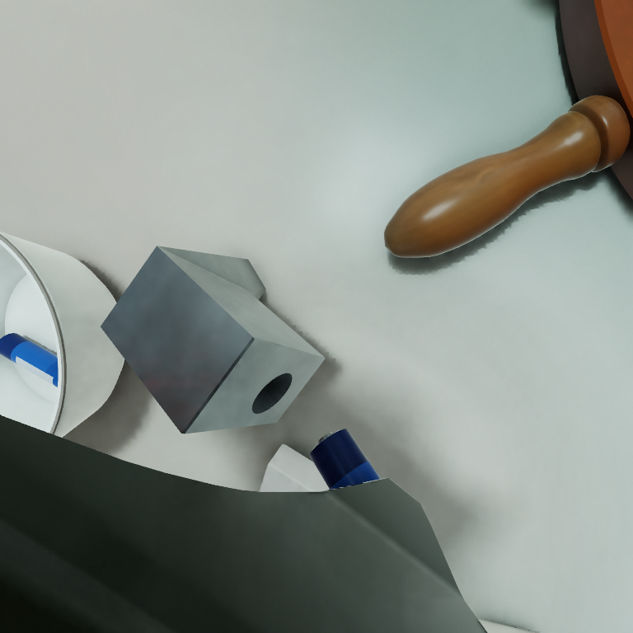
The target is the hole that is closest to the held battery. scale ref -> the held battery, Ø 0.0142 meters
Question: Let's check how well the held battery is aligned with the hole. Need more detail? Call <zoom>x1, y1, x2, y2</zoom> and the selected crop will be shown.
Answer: <zoom>180, 340, 380, 540</zoom>
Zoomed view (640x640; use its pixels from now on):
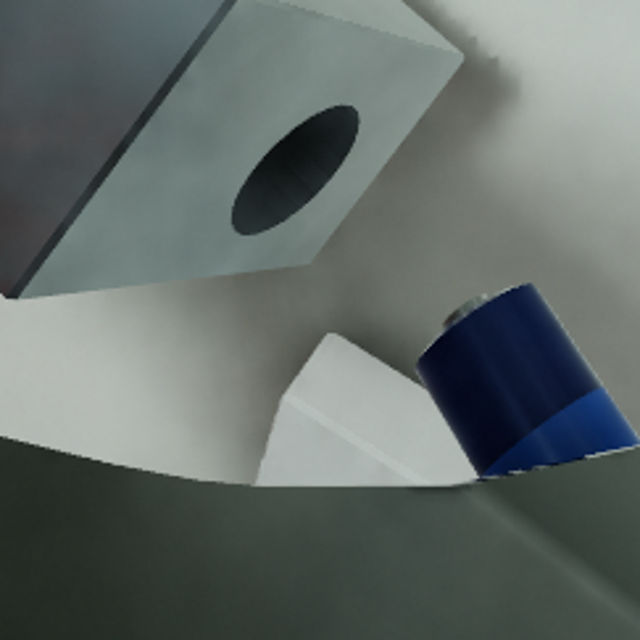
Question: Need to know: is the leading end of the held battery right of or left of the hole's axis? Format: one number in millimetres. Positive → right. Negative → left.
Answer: 2.1
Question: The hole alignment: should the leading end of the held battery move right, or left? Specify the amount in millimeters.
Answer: Left, 2.1 mm
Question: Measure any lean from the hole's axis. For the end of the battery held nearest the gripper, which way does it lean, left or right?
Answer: left
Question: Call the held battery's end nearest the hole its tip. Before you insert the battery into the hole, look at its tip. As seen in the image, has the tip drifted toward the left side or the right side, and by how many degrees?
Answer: The right side, 12 degrees
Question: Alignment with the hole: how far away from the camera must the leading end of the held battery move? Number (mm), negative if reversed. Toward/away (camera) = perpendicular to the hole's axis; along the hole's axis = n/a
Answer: 0.0
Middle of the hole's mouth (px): (297, 170)
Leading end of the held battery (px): (465, 310)
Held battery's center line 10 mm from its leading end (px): (523, 401)
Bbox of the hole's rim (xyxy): [231, 104, 359, 235]
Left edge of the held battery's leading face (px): (414, 346)
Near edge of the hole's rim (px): (273, 146)
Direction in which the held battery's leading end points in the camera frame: [-0.54, -0.70, 0.47]
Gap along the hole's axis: 23.1 mm
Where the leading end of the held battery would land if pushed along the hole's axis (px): (311, 156)
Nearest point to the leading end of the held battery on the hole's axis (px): (450, 326)
